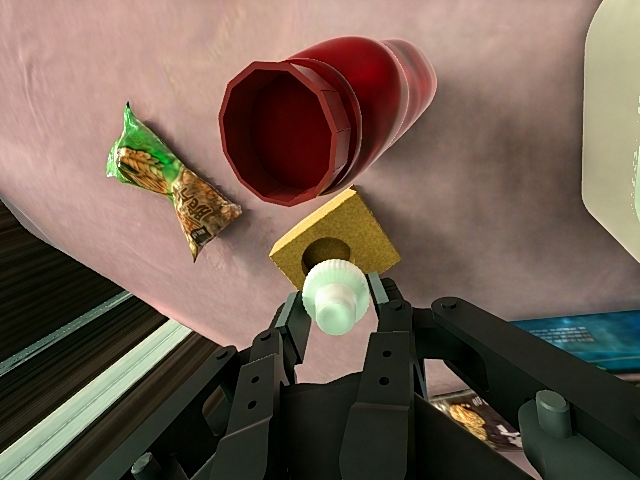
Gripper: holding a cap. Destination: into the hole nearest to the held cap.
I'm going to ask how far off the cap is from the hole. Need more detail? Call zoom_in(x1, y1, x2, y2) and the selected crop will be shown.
zoom_in(260, 230, 390, 360)
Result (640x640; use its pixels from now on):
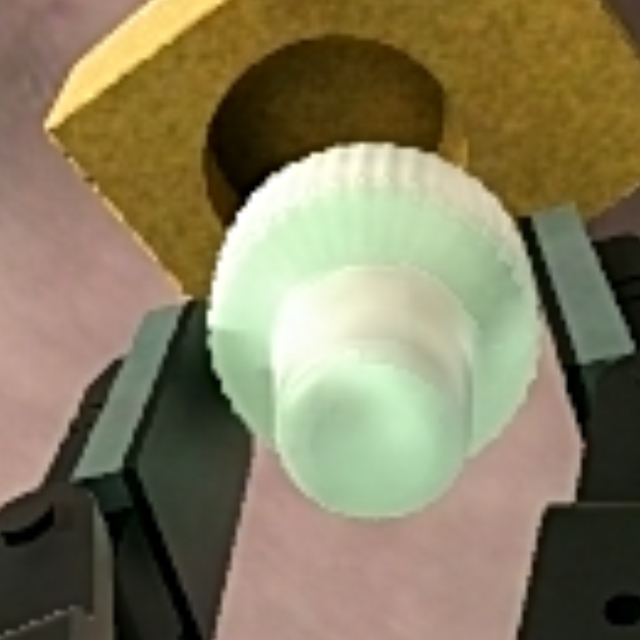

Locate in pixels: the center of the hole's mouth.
(335, 163)

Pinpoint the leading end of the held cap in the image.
(373, 287)

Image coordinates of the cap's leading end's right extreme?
(529, 261)

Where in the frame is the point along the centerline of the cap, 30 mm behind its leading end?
(372, 421)

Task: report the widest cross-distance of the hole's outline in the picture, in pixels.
263 px

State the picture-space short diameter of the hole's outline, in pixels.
246 px

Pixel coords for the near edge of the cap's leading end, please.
(341, 142)

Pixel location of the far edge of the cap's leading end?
(403, 424)

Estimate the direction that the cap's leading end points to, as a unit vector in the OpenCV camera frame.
[0.07, -0.26, 0.96]

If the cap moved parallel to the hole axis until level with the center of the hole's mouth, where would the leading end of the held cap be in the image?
(348, 180)

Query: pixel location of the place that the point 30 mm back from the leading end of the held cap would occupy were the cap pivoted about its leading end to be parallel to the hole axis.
(405, 422)

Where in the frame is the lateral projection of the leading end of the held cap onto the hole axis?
(357, 267)

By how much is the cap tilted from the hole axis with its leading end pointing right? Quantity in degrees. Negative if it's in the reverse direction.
6

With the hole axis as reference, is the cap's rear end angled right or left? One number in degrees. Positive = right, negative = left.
-6

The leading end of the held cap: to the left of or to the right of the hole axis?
Right

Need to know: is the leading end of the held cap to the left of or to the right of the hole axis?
Right

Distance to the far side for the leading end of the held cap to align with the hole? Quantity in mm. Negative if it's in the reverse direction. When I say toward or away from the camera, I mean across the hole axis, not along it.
-3.2

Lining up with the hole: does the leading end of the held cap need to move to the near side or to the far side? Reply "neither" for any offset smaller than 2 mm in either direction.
Near side

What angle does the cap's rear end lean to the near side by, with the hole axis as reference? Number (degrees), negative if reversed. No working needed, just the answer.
2

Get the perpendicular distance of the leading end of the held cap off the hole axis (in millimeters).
3.5 mm
